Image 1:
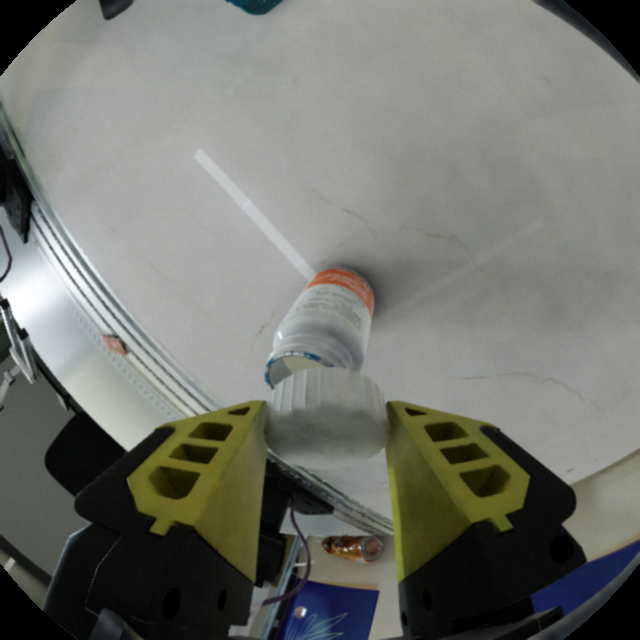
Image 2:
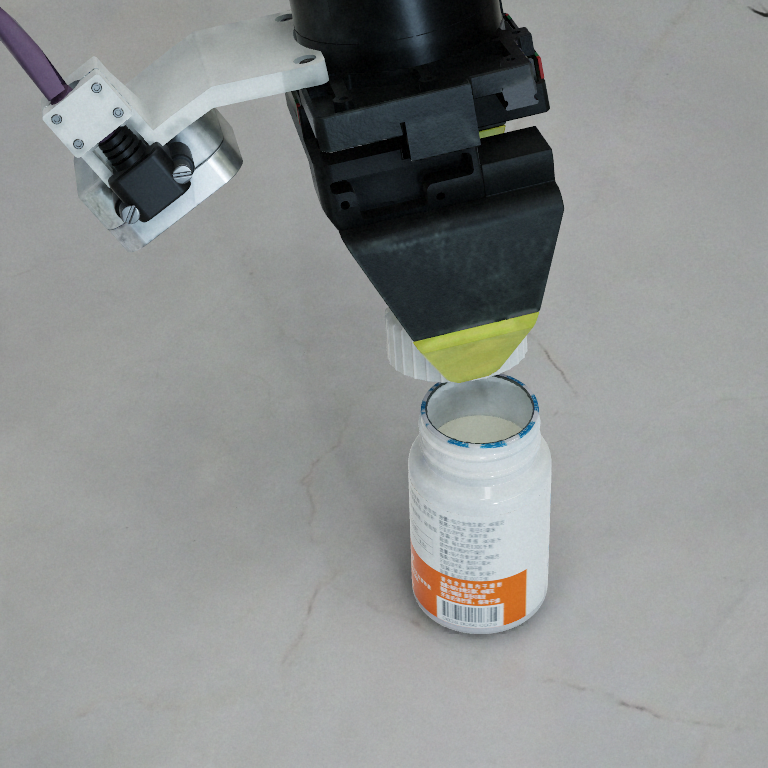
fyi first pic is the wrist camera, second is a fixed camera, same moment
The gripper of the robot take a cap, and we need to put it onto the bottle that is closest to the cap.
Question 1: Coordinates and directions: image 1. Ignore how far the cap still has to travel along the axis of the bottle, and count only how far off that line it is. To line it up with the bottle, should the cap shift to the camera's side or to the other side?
the other side
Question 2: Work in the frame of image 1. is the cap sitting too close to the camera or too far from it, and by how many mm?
too close to the camera, 7 mm
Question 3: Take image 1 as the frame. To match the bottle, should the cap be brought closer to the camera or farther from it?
Farther
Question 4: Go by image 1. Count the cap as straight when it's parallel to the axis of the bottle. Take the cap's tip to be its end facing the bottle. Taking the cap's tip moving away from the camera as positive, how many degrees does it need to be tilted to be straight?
-4°
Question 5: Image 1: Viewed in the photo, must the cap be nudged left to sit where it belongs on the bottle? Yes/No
Yes
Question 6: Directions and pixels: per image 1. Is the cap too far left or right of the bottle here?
right
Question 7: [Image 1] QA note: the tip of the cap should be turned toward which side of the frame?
Right
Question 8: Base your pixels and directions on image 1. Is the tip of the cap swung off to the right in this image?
No.
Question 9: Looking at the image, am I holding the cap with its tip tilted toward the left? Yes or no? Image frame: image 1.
Yes
